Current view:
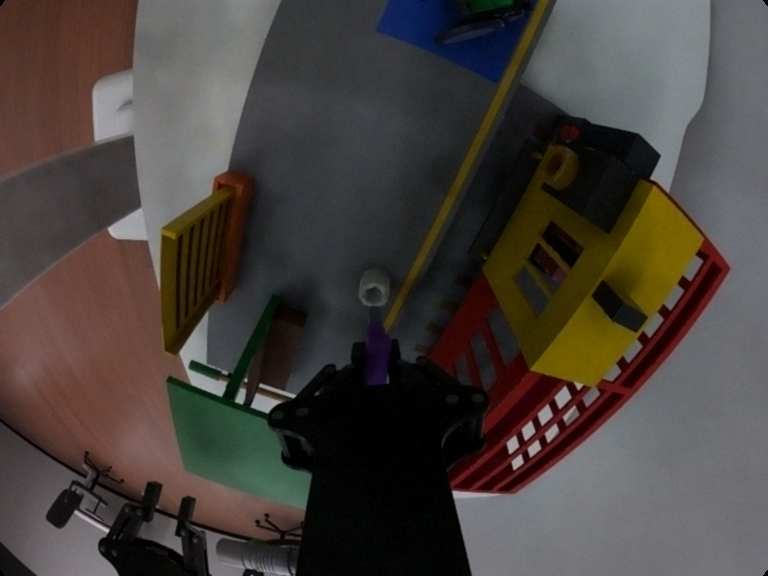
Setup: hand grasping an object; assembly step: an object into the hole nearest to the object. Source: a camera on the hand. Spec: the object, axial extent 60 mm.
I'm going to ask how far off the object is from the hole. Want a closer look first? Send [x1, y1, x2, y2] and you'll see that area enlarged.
[330, 260, 430, 360]
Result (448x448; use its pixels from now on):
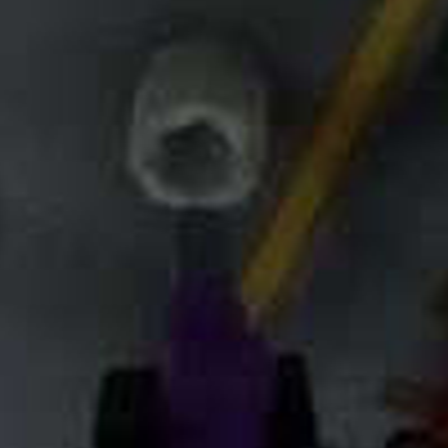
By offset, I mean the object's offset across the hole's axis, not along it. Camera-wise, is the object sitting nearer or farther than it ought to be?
nearer
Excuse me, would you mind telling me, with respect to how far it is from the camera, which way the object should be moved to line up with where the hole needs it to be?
Farther from the camera
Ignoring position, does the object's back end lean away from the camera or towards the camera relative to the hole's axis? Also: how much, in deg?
Towards, 1 degree
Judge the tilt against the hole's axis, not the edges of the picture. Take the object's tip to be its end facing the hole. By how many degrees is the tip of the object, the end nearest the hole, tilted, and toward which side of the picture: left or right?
3° to the left
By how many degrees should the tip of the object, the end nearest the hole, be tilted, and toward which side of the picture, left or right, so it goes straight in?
3° to the right
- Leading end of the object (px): [199, 220]
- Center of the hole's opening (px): [196, 160]
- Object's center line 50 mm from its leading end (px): [208, 441]
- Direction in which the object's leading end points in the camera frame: [-0.05, -0.50, 0.86]
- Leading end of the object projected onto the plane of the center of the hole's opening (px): [205, 124]
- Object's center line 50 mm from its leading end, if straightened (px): [185, 446]
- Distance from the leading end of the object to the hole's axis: 7 mm
